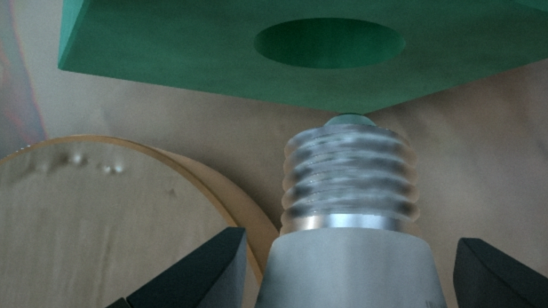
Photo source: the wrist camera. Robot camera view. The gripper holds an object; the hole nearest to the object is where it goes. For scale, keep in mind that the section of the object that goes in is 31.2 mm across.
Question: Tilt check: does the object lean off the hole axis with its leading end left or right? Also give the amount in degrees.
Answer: left, 1 degree
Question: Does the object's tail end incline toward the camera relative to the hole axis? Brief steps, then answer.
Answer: If it were straight, the object would be seen about 78° from end-on
It's seen about 63° from end-on
Its tail end leans 78 - 63 = 15° toward the camera, so its leading end points away from the camera
Answer: yes
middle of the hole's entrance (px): [328, 46]
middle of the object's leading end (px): [349, 118]
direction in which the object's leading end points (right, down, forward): [0.05, -0.92, 0.38]
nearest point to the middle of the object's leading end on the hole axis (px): [326, 117]
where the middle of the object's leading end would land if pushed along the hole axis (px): [351, 46]
